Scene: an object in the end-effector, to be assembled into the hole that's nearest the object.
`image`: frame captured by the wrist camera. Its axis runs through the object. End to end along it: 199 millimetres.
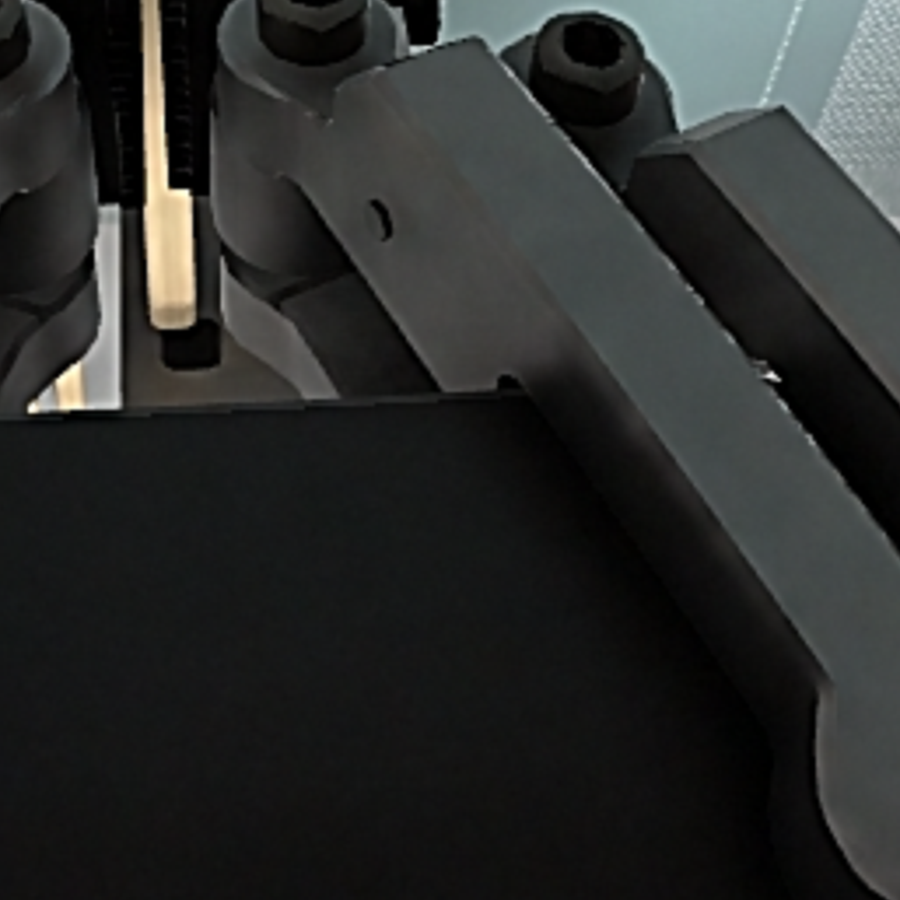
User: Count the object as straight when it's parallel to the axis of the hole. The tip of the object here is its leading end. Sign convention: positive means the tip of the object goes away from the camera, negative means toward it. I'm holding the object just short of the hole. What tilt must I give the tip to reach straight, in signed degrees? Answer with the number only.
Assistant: 3
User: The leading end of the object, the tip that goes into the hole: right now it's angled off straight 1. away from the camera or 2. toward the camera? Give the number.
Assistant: 2
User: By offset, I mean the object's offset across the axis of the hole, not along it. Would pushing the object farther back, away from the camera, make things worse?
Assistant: Yes
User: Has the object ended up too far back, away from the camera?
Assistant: Yes
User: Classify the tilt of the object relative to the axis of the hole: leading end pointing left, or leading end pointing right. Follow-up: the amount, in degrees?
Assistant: 1 degree right
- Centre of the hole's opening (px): (191, 343)
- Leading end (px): (172, 313)
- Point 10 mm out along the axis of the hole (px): (191, 295)
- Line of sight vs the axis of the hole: 35 degrees
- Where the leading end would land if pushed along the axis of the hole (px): (173, 322)
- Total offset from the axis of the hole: 4.0 mm
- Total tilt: 4 degrees
